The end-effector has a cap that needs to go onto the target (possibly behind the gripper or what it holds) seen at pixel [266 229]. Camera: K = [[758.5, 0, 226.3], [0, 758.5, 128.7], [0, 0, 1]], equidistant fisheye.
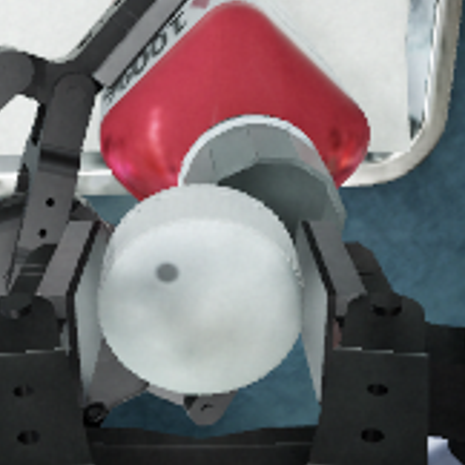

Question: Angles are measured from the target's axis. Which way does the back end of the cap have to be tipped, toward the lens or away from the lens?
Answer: Away from the lens
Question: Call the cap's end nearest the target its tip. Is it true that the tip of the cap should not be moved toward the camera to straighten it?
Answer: No
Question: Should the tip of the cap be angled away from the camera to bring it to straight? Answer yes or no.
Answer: no
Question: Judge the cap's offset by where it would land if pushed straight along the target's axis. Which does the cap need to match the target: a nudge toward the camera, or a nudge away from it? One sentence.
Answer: It needs a nudge toward the camera.
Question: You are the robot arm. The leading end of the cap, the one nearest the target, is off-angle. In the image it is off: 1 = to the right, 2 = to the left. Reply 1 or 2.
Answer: 1
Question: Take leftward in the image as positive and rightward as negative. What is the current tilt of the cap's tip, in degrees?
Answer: -3°
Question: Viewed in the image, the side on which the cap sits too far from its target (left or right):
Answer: Left
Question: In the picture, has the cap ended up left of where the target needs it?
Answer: Yes
